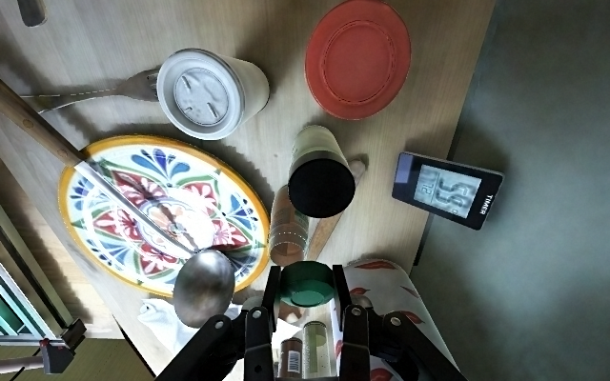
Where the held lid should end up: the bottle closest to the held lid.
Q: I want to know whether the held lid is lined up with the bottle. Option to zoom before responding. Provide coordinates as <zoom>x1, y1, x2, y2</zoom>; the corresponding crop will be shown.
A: <zoom>250, 200, 380, 330</zoom>
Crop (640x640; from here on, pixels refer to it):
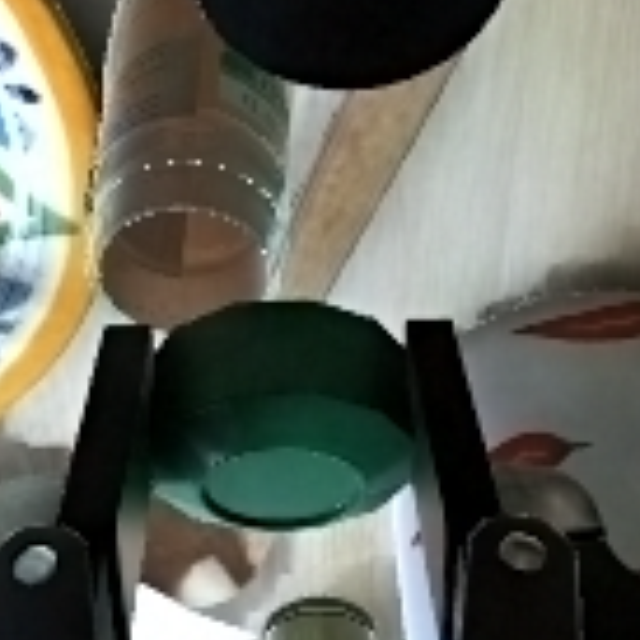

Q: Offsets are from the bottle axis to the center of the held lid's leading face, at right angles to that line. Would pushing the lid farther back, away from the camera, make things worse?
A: No

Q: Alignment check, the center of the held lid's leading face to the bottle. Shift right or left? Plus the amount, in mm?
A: left, 16 mm

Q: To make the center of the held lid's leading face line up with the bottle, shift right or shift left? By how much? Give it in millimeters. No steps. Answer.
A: left, 16 mm

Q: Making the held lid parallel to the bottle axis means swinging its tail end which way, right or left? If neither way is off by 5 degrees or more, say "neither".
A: neither

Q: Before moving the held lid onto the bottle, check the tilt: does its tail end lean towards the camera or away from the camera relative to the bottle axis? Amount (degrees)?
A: away, 9.5 degrees

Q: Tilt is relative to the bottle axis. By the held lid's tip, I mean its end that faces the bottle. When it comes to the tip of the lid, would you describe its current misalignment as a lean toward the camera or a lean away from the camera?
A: Toward
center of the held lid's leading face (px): x=278, y=376
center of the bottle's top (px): x=184, y=278
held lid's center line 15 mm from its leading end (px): x=280, y=474
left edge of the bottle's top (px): x=85, y=275
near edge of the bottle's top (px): x=184, y=201
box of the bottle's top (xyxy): [87, 202, 281, 346]
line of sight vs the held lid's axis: 59.5 degrees
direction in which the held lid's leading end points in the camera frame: [-0.02, -0.61, 0.79]
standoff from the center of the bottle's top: 26 mm
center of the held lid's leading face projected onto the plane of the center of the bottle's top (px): x=276, y=252
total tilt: 9.6 degrees
